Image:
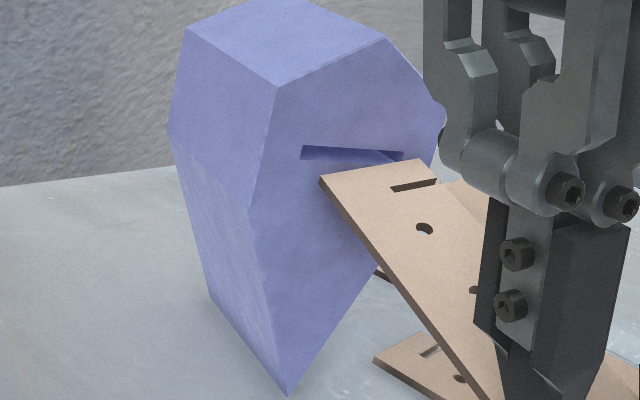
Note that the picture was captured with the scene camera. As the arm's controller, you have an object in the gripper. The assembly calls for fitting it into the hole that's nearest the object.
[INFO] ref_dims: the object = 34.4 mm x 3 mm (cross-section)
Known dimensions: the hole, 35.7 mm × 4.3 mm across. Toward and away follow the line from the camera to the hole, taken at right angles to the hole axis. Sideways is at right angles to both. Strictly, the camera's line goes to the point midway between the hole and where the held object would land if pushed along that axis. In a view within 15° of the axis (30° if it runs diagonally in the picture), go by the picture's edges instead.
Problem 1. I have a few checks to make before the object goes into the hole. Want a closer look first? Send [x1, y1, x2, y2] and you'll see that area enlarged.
[210, 50, 560, 400]
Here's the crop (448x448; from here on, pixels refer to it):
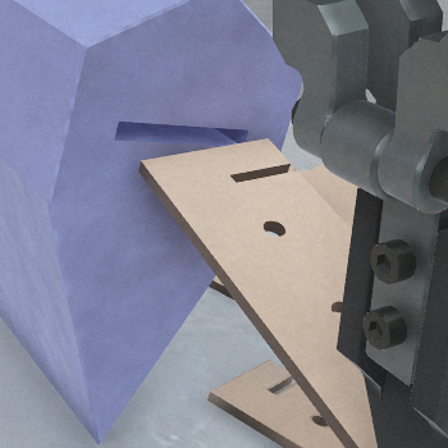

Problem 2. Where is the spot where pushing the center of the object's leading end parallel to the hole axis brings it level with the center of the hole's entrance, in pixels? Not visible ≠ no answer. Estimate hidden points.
(202, 152)

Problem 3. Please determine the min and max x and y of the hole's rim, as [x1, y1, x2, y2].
[114, 121, 248, 147]

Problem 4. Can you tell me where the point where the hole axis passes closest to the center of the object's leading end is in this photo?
(186, 136)

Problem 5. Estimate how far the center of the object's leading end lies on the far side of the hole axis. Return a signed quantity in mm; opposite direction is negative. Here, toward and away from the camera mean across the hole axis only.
7.6

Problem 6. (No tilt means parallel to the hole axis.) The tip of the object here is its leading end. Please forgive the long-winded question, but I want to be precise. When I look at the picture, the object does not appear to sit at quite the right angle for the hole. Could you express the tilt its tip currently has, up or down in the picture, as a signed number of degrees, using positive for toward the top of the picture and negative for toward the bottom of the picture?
+12°

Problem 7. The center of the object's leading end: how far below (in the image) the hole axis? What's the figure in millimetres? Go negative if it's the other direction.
0.9

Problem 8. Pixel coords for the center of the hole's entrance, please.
(184, 135)

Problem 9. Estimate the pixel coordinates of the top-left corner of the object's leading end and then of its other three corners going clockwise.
(140, 160), (268, 138), (264, 148), (138, 171)

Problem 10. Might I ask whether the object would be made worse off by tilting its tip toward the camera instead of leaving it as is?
Yes

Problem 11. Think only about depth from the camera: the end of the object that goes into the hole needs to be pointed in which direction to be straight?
Away from the camera

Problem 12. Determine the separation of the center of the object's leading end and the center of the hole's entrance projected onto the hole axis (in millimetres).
1.0 mm

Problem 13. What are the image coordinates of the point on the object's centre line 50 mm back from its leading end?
(333, 308)

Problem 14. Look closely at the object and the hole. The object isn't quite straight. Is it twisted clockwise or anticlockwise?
anticlockwise
